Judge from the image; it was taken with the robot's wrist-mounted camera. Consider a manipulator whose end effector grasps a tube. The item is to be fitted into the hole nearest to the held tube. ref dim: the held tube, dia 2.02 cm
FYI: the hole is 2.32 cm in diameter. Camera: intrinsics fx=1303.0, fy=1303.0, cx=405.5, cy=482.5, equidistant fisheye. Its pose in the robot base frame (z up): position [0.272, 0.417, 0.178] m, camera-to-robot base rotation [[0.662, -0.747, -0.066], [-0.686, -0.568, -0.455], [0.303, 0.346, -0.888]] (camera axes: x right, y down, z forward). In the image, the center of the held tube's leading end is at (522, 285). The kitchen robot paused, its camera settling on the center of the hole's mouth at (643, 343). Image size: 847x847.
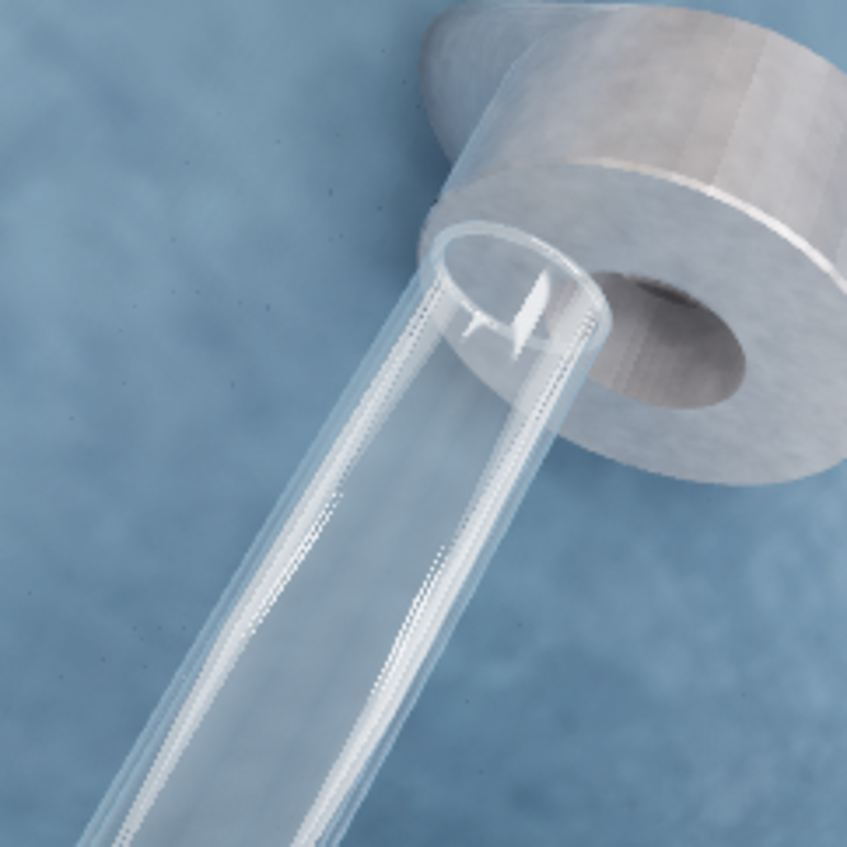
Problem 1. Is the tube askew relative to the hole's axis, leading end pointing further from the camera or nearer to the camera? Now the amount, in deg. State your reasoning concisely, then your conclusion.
If it were straight, the tube would be seen about 55° from end-on
It's seen about 60° from end-on
Its tail end leans 60 - 55 = 5° further from the camera, so its leading end points nearer to the camera
Final answer: 5° nearer
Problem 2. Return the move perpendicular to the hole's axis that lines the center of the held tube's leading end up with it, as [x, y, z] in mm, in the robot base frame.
[0.8, -16.2, 1.3]
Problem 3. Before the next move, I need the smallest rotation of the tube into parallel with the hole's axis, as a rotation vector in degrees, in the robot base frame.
[0, 6, 0]
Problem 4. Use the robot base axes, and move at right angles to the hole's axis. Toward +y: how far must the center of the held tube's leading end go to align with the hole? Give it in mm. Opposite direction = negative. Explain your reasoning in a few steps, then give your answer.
Move to the right ≈ 14.2 mm, along [0.30, -0.82, 0.48]
Move further from the camera ≈ 7.9 mm, along [-0.44, -0.57, -0.70]
y: 14.2 × -0.82 + 7.9 × -0.57 = -16.1 mm
Final answer: -16.1
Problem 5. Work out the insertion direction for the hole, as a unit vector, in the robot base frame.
[0.85, 0.00, -0.53]
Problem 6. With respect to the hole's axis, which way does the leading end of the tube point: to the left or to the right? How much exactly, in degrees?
3° right
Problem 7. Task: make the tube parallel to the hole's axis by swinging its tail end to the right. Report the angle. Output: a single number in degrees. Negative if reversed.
3
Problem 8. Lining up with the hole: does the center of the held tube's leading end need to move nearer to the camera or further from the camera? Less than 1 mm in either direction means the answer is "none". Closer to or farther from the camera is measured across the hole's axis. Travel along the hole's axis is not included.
further
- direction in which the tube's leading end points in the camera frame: [0.46, -0.82, 0.33]
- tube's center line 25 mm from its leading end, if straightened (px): (426, 485)
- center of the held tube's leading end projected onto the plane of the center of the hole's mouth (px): (539, 250)
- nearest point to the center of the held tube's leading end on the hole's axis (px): (629, 379)
